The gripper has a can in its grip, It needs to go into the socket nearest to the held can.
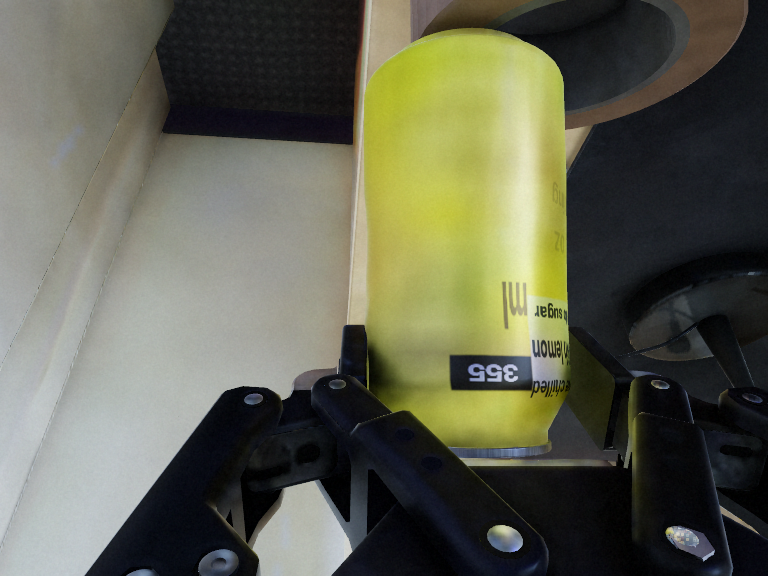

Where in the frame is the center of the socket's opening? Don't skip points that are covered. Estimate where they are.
[563, 66]
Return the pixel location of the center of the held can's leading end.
[461, 73]
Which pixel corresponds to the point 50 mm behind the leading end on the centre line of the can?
[461, 215]
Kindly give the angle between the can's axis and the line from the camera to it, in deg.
59°
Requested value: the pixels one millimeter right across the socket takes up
3.1
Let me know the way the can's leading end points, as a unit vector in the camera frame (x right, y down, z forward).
[0.02, -0.99, 0.14]
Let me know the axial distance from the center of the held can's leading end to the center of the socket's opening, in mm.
2.2 mm
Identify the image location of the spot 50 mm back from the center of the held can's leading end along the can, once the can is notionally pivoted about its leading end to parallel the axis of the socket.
[464, 214]
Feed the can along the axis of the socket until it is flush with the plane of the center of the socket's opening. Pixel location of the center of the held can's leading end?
[461, 67]
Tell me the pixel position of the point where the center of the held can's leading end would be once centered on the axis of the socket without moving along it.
[563, 72]
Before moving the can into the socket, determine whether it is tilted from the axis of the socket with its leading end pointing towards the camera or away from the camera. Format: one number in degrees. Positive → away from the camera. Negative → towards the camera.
0
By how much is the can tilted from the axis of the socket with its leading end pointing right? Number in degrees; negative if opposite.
1
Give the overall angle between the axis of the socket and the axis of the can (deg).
1°
